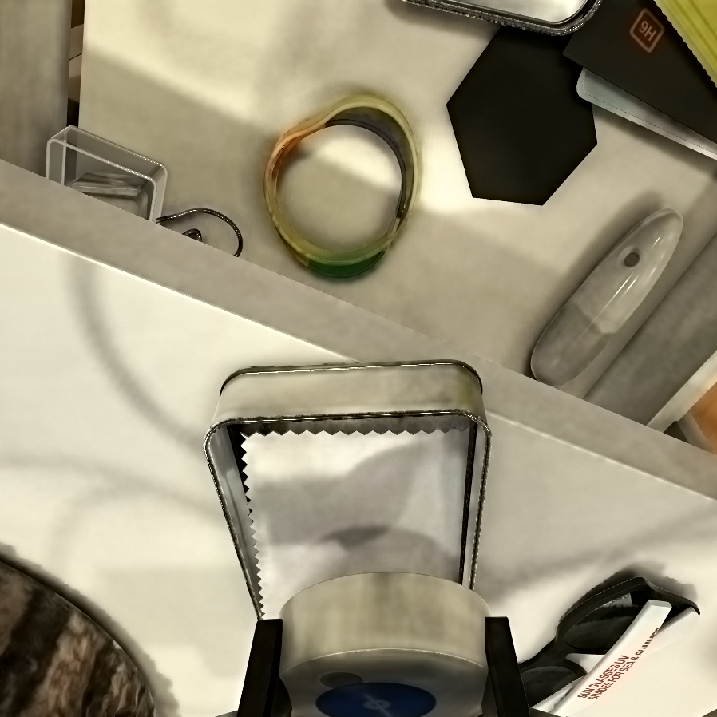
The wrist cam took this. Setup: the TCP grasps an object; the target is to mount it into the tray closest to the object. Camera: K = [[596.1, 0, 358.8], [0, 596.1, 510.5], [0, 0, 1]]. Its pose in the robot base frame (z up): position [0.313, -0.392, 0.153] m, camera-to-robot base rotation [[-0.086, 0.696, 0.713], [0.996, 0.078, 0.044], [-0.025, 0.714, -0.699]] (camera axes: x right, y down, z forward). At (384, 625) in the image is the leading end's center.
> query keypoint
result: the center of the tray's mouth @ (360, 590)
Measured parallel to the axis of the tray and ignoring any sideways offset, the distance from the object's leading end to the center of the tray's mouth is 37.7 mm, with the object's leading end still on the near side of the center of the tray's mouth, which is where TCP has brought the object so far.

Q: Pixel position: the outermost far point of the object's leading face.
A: (381, 669)
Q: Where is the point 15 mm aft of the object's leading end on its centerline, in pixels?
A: (385, 680)
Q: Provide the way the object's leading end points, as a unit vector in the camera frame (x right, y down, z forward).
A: [0.00, -0.79, 0.62]
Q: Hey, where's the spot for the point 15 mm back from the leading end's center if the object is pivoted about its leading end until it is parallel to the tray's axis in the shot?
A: (384, 677)
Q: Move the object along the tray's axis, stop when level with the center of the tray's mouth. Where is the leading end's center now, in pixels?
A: (383, 522)
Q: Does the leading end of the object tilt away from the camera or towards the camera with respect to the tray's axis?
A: Towards
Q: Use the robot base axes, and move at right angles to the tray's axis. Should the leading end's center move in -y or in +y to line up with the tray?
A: -y
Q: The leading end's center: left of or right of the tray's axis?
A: Right
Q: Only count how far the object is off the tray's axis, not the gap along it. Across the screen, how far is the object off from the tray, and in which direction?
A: 7.4 mm to the right
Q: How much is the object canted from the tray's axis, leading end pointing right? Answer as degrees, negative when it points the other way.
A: -1
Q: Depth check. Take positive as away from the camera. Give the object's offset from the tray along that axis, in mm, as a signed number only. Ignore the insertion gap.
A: -34.8
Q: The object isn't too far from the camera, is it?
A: No, it isn't.
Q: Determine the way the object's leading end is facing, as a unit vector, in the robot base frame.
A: [-0.11, -0.03, -0.99]
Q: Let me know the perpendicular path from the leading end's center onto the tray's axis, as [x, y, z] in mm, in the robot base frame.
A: [35.4, -4.2, 0.0]
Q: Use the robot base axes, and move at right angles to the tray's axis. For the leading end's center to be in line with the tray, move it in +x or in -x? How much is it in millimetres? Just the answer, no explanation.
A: 35.4 mm +x
